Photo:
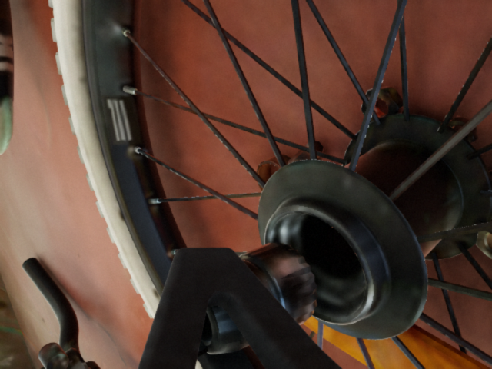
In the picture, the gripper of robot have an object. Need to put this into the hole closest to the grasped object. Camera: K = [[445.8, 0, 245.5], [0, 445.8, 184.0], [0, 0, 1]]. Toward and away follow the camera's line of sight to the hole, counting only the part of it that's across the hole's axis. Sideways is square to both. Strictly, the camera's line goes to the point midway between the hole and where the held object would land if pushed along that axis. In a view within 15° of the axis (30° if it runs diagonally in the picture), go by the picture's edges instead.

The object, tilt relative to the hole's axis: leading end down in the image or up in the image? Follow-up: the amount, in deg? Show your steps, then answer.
Leading end at [291, 279]
20 mm back along its center line: [234, 304]
If it were straight, that would be at [243, 318]
The difference has a component of 15.9 px up in the image
At about 3.94 px/mm, that's 15.9 / 3.94 = 4.0 mm
Its tail end leans asin(4.0 / 20) = 12° that way, so its leading end points down in the image
=> down, 12°

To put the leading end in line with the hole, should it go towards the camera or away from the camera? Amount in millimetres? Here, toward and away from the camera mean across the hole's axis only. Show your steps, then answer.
Leading end at [291, 279], hole at [312, 267]
Gap along the axis ≈ 6.1 mm
Pushed straight in, it lands at [304, 269]
Its miss has a component of 6.8 px away from the camera
Scale that way ≈ 2.17 px/mm
Offset = 6.8 / 2.17 = 3.1 mm
=> towards, 3.1 mm

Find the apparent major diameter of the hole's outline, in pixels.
122 px

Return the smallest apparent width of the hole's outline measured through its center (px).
76 px

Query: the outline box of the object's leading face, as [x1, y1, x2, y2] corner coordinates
[266, 241, 320, 318]

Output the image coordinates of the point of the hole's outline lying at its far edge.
[285, 289]

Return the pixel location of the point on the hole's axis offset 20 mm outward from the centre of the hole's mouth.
[266, 304]

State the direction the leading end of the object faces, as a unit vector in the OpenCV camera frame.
[0.80, -0.21, 0.56]

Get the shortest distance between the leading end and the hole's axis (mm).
3.3 mm
